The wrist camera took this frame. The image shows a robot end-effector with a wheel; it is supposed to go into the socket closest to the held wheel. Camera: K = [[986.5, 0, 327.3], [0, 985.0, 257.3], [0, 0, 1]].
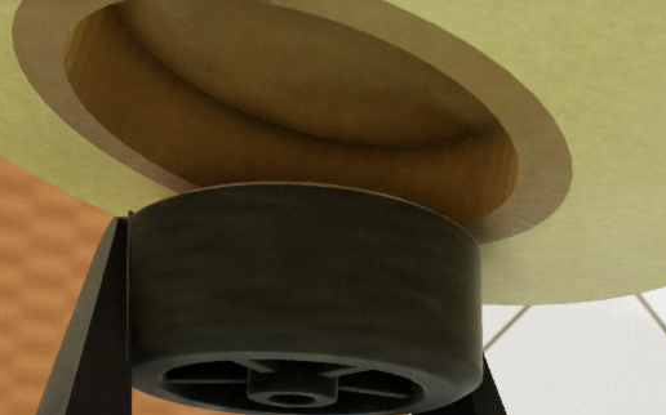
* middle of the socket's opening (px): [288, 135]
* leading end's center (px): [300, 235]
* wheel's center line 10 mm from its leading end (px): [296, 319]
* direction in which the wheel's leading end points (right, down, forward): [0.04, -0.94, 0.33]
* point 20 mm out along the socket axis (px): [232, 325]
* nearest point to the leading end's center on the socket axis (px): [279, 167]
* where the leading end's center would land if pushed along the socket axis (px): [308, 208]
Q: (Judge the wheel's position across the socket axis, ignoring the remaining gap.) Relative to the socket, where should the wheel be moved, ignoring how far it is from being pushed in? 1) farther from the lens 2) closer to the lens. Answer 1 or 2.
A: 2
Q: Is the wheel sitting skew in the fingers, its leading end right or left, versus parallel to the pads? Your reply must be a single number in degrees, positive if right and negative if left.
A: 0
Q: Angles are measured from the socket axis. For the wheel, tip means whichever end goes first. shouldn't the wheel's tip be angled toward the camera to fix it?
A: yes
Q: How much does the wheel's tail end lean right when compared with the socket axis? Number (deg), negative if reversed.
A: 12
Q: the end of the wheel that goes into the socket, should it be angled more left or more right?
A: right
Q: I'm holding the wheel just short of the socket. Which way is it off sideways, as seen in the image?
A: Right.
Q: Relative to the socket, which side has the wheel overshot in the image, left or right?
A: Right
